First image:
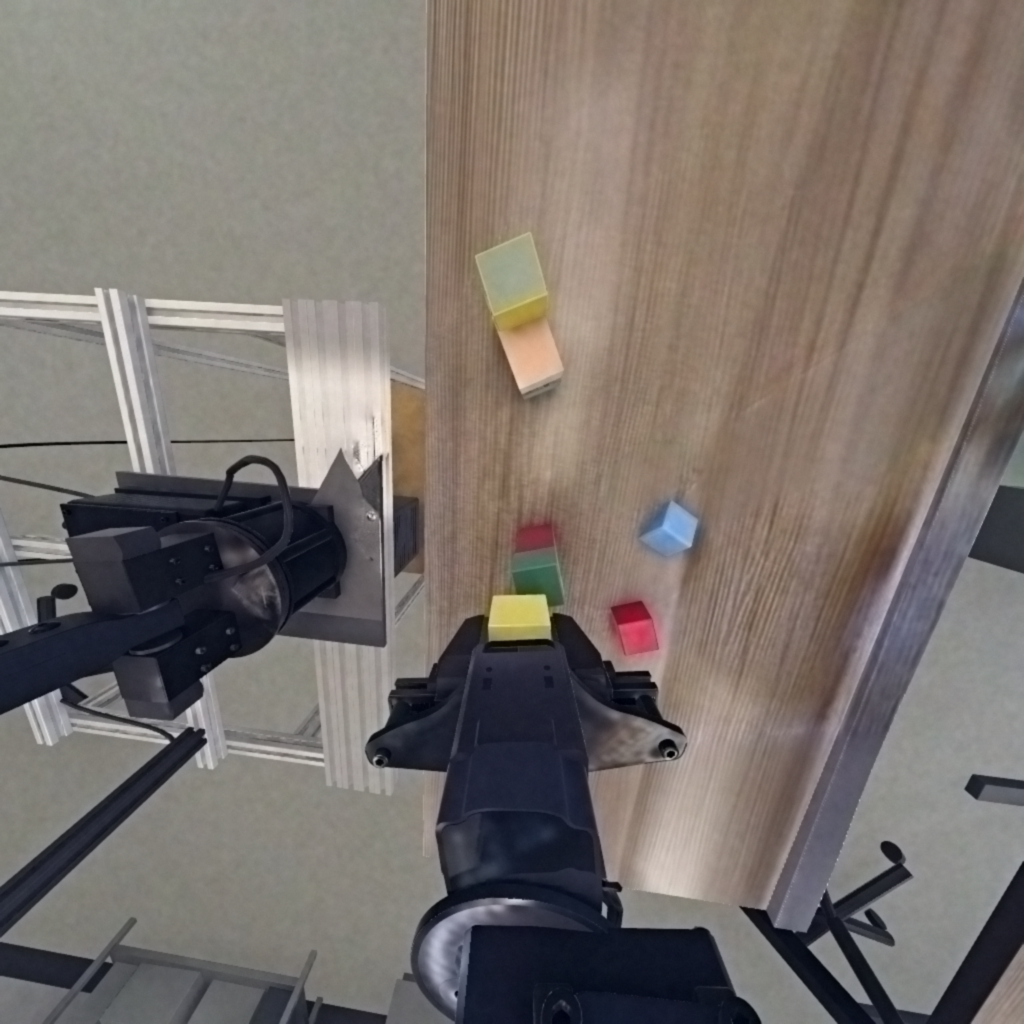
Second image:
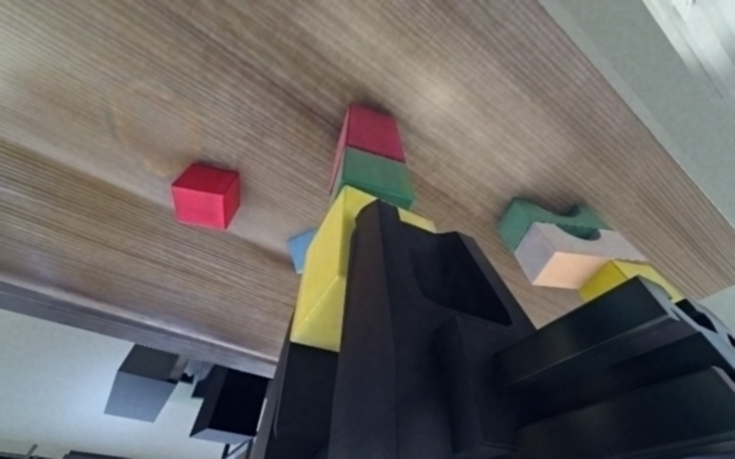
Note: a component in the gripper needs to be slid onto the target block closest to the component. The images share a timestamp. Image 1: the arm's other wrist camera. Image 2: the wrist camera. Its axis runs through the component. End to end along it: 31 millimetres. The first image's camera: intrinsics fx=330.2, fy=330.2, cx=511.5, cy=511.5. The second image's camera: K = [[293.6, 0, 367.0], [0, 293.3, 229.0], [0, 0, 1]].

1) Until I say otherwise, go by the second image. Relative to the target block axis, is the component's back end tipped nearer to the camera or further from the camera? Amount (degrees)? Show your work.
If it were straight, the component would be seen about 40° from end-on
It's seen about 44° from end-on
Its back end leans 44 - 40 = 4° further from the camera, so its leading end points nearer to the camera
=> 4° further
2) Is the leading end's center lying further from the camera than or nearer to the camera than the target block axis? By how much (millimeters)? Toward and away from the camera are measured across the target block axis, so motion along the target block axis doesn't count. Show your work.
The second image: leading end at x=367, y=236, target block at x=368, y=219
The first image: leading end at x=519, y=618, target block at x=538, y=588
Let g be the gap along the axis, d the offset away from the second image's camera, and s the offset to the right in the second image
s ≈ -0.3 mm
In the second image it looks 5.1 mm out along the axis: 0.6 g + 0.8 d = 5.1
In the first image it looks 16.5 mm out along the axis: 0.46 g - 0.46 d - 0.76 s = 16.5
Solving: g = 23.9 mm, d = -11.5 mm
=> 11.5 mm nearer
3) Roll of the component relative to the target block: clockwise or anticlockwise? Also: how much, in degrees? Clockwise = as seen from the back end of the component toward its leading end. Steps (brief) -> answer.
Across its leading end, its midline runs from x=323, y=219 to x=407, y=251
Matched to the target block, that would run from x=321, y=226 to x=411, y=246
So it's rolled about 11° clockwise
=> 11° clockwise
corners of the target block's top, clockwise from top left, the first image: x=509, y=571, x=557, y=562, x=566, y=605, x=519, y=613
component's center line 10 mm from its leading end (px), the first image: x=520, y=628
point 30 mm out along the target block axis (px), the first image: x=537, y=615
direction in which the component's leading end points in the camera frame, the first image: [0.02, -0.21, 0.98]
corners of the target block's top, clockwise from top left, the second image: x=341, y=178, x=417, y=198, x=390, y=253, x=323, y=238
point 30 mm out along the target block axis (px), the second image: x=369, y=277
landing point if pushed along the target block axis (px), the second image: x=366, y=194
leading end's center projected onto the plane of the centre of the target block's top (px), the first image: x=522, y=597
